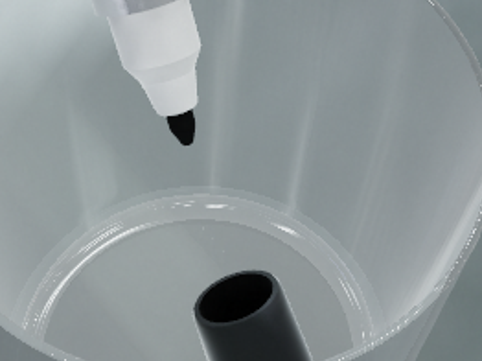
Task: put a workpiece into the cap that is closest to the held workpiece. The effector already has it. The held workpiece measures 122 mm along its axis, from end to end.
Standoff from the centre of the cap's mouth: 31.5 mm
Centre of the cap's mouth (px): (235, 297)
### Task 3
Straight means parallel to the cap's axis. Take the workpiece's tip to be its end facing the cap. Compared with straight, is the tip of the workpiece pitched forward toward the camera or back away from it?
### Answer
The tip is pitched forward toward the camera.
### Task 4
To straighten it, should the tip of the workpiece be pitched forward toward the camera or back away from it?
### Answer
The tip should be pitched back away from the camera.
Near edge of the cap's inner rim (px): (243, 317)
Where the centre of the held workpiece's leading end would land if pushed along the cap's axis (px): (248, 302)
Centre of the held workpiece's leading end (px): (188, 144)
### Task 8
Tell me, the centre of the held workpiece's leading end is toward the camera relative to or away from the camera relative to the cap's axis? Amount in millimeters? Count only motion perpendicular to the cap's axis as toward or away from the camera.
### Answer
Toward, 2.9 mm
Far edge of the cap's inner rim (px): (228, 278)
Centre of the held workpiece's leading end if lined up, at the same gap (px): (175, 141)
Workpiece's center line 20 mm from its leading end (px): (153, 26)
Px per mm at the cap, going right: 5.9
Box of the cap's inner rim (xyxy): [198, 273, 272, 322]
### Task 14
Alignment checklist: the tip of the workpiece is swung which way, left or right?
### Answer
left
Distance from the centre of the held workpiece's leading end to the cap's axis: 3.3 mm
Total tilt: 7°
